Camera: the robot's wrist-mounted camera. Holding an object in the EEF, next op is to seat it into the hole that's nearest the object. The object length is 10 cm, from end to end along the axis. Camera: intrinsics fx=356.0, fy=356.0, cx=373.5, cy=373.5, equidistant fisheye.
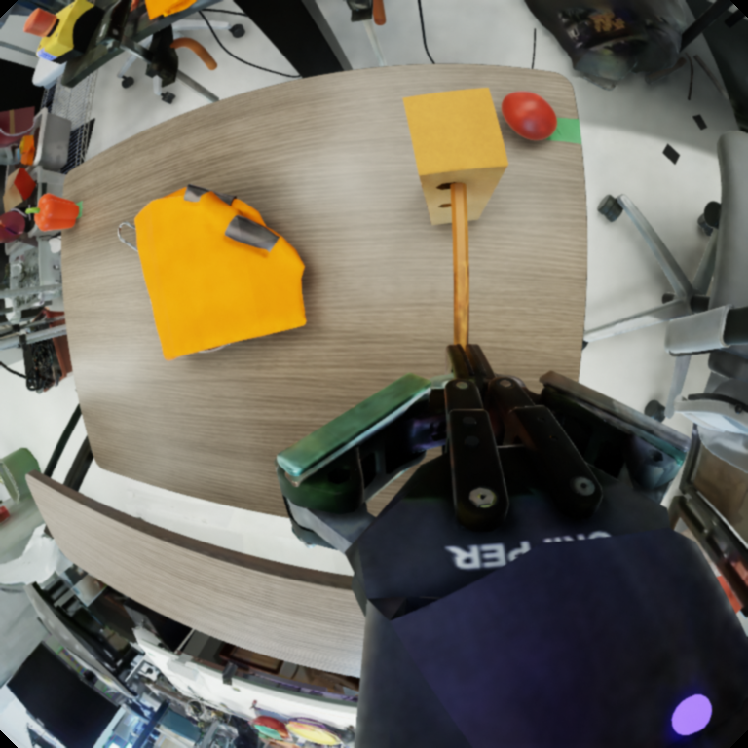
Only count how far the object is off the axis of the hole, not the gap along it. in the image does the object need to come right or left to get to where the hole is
left
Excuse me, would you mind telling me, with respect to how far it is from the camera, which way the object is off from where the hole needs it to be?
Too near the camera
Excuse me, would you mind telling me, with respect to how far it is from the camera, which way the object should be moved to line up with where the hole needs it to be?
Farther from the camera
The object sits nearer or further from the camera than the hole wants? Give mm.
Nearer, 4.1 mm.
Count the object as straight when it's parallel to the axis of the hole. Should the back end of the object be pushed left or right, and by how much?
Right, 7°
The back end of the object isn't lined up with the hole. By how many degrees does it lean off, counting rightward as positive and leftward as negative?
-7°
